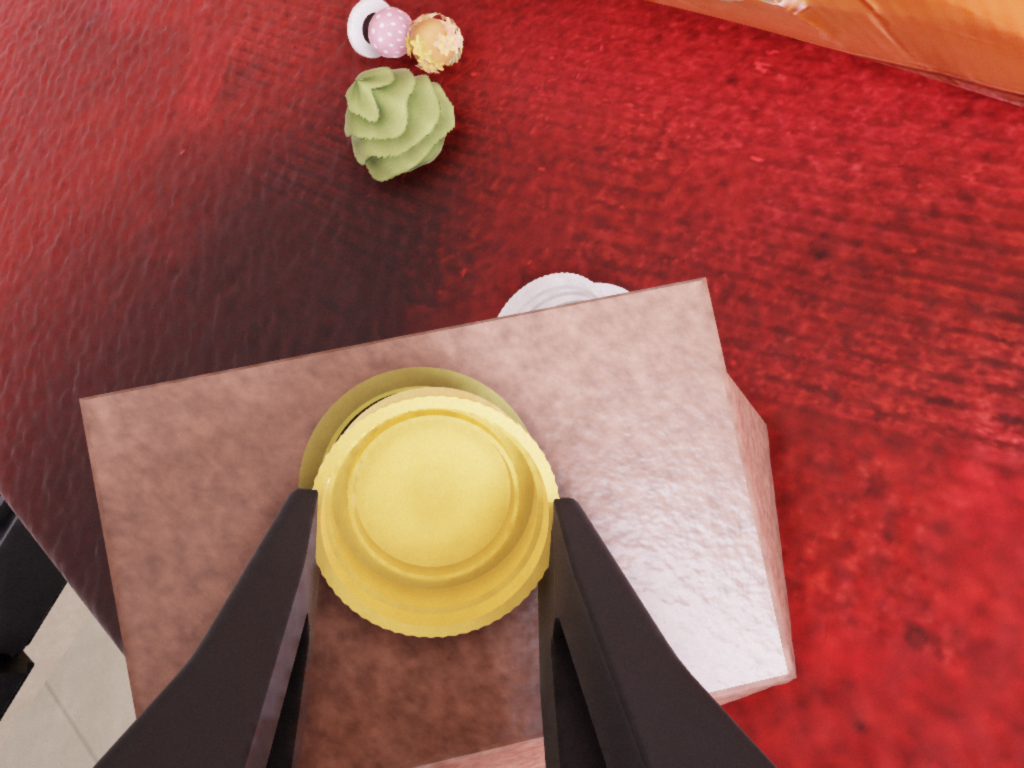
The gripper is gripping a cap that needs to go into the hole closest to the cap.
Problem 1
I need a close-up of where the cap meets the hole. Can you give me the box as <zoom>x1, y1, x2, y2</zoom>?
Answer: <zoom>290, 220, 700, 630</zoom>
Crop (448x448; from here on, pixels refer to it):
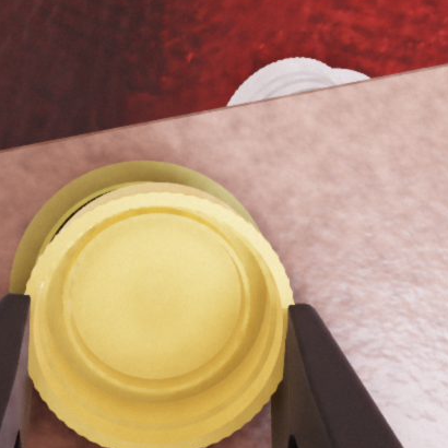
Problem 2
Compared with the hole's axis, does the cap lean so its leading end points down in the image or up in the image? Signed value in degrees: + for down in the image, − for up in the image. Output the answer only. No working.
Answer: -14
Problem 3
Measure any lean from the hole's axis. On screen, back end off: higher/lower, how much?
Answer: Lower, 14°
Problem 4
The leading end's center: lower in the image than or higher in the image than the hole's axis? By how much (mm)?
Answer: higher, 0.2 mm
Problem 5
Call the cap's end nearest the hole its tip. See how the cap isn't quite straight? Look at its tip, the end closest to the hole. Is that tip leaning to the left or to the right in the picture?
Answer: Left
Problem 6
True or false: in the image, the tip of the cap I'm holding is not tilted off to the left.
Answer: False
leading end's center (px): (156, 295)
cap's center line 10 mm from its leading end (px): (159, 319)
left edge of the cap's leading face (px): (38, 296)
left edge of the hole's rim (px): (30, 292)
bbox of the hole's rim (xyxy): [31, 182, 253, 404]
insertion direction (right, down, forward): [-0.08, 0.08, 0.99]
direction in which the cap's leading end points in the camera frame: [-0.11, -0.17, 0.98]
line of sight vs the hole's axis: 2°
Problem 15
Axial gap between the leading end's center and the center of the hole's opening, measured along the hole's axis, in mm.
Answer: Unclear when looking along the axis: roughly 8 to 24 mm. A look from the side would help.
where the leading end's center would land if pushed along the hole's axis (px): (156, 290)
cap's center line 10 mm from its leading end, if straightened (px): (156, 298)
